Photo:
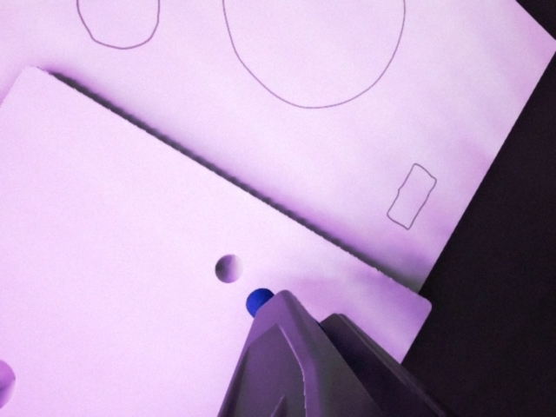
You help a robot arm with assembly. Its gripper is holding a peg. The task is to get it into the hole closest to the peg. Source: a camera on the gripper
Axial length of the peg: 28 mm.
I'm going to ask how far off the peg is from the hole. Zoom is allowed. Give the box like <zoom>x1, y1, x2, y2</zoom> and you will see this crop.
<zoom>170, 240, 270, 340</zoom>
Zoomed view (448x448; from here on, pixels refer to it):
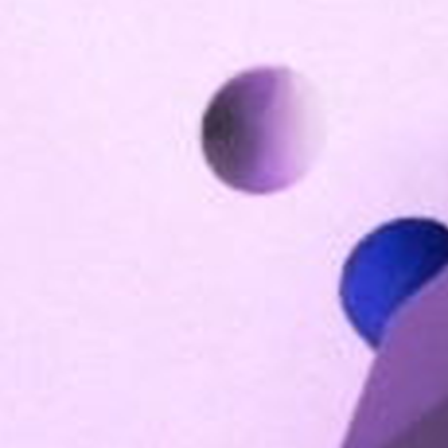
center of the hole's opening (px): [267, 130]
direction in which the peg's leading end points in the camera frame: [-0.34, -0.17, 0.93]
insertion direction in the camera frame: [-0.34, -0.17, 0.92]
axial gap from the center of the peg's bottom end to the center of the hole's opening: 26.3 mm
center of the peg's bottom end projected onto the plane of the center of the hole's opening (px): [281, 153]

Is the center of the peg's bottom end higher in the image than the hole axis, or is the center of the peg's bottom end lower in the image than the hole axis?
lower

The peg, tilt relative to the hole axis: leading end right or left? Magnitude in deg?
0°
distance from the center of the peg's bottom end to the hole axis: 2.0 mm
